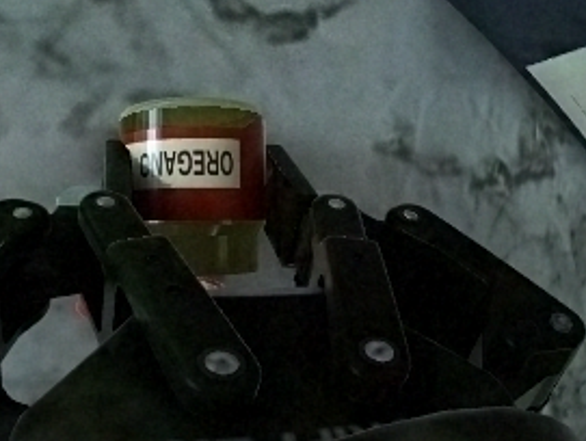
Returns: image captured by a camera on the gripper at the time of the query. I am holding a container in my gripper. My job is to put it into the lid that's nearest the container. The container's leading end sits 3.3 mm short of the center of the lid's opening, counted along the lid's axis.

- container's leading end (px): [191, 271]
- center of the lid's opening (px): [155, 277]
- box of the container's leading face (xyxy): [125, 266, 258, 276]
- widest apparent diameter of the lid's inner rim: 135 px
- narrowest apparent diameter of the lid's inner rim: 16 px
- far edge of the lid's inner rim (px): [158, 270]
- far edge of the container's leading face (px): [190, 266]
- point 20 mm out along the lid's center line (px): [163, 211]
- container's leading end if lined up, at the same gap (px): [156, 266]
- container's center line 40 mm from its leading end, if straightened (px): [207, 138]
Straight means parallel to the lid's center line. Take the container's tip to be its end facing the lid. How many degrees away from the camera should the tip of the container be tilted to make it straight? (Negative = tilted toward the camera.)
2°
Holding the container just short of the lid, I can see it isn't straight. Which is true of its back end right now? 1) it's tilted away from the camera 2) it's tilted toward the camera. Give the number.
1
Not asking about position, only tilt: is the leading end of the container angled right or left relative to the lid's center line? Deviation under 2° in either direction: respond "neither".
right
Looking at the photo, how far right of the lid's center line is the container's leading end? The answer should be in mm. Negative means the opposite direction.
10.6
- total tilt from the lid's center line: 7°
